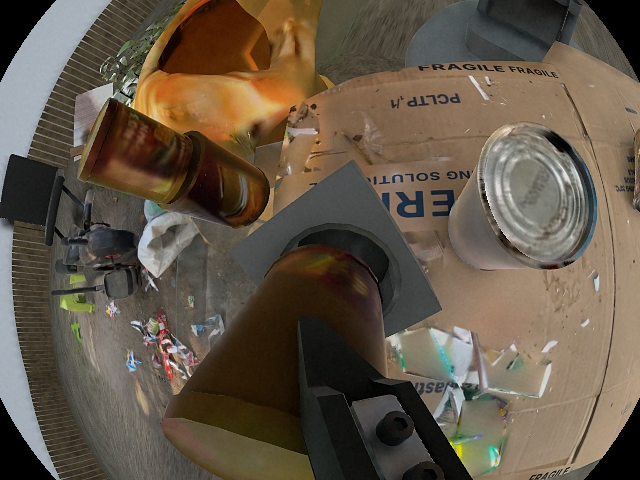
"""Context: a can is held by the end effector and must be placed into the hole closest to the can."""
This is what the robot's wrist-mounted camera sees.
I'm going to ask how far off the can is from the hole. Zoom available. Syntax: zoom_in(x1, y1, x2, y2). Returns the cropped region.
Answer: zoom_in(160, 110, 530, 480)
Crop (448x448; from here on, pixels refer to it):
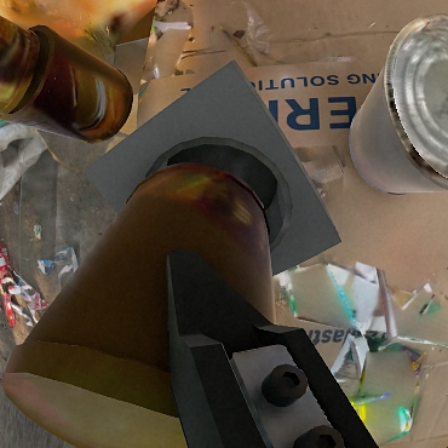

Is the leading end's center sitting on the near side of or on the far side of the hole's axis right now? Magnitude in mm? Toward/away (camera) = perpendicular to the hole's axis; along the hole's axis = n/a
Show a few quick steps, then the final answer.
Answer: Leading end at (196, 227), hole at (215, 211)
Gap along the axis ≈ 10.6 mm
Pushed straight in, it lands at (199, 216)
Its miss has a component of 9.1 px to the far side
Scale that way ≈ 1.63 px/mm
Offset = 9.1 / 1.63 = 5.6 mm
Final answer: far side, 5.6 mm

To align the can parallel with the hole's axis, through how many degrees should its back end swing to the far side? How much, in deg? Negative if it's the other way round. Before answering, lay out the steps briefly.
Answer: If it were straight, the can would be seen about 34° from end-on
It's seen about 33° from end-on
Its back end leans 34 - 33 = 1° to the near side, so its leading end points to the far side
Final answer: 1

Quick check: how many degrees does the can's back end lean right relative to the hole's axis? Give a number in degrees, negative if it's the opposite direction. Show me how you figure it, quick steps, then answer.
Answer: Leading end at (196, 227)
50 mm back along its center line: (176, 299)
If it were straight, that would be at (175, 300)
The difference has a component of 1.3 px right
At about 2.79 px/mm, that's 1.3 / 2.79 = 0.5 mm
Its back end leans asin(0.5 / 50) = 1° that way, so its leading end points left
Final answer: 1
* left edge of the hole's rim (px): (147, 194)
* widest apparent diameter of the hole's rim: 138 px
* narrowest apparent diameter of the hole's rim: 118 px
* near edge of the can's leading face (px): (210, 162)
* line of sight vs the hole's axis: 30°
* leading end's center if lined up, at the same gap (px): (213, 222)
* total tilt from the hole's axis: 1°
